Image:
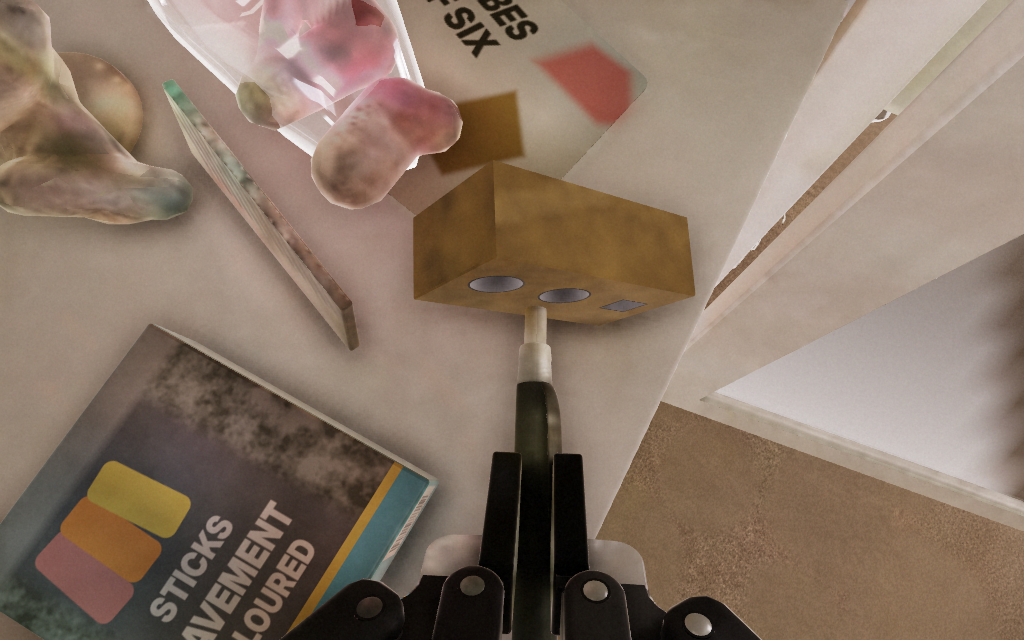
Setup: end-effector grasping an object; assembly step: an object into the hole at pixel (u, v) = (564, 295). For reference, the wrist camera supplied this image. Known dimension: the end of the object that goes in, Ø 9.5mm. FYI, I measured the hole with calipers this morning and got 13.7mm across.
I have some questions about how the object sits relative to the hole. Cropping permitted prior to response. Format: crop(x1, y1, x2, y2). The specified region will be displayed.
crop(440, 240, 630, 430)
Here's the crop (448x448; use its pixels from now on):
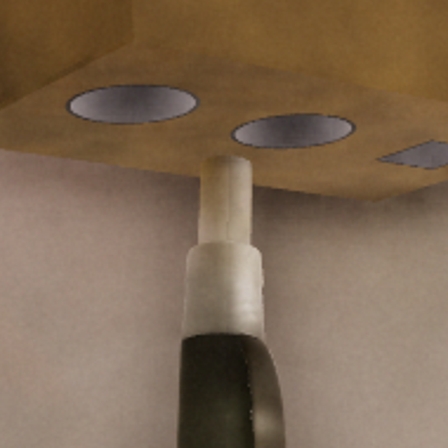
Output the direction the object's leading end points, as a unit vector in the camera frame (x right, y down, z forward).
[0.02, -0.94, 0.35]
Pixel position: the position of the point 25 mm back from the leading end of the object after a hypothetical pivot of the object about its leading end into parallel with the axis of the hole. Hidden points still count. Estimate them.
[236, 371]
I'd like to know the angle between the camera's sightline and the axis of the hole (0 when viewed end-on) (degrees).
74 degrees
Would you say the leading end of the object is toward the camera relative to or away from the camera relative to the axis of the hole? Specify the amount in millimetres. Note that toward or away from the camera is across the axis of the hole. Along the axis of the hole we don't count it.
away, 4.0 mm
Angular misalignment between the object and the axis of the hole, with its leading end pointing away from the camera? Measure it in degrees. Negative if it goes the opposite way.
7
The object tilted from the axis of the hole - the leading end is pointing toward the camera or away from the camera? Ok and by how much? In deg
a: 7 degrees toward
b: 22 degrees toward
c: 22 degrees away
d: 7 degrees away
d
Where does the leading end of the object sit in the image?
[226, 163]
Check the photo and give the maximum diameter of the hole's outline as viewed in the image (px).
117 px
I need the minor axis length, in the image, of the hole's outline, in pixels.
32 px
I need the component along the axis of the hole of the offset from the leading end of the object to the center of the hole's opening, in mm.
2.3 mm
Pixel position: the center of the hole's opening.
[293, 132]
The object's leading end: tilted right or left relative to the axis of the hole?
right
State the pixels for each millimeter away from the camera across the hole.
2.3
